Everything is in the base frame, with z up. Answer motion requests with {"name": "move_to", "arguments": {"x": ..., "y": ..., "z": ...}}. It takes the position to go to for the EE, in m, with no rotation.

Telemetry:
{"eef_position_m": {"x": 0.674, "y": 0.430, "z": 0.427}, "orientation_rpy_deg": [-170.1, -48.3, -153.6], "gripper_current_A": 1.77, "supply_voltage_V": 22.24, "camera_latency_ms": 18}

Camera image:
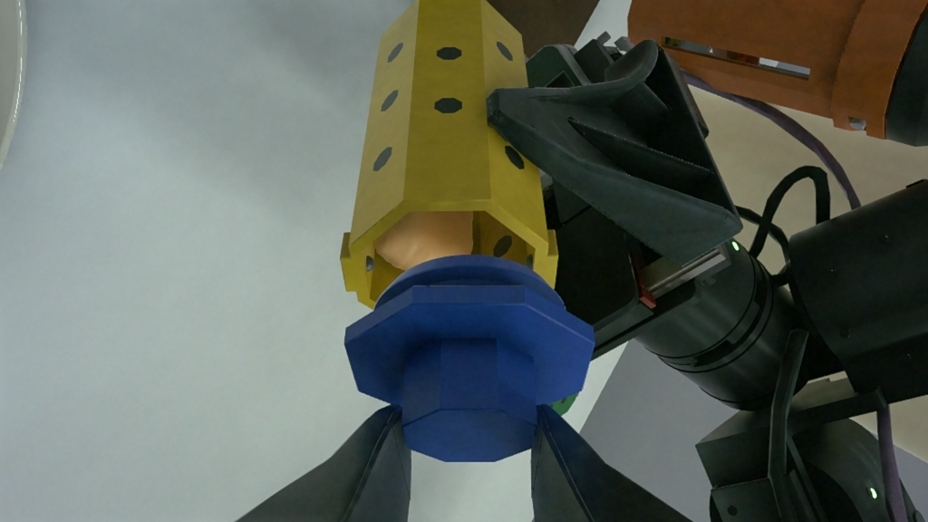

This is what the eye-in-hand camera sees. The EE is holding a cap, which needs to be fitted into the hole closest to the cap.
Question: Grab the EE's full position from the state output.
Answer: {"x": 0.674, "y": 0.430, "z": 0.427}
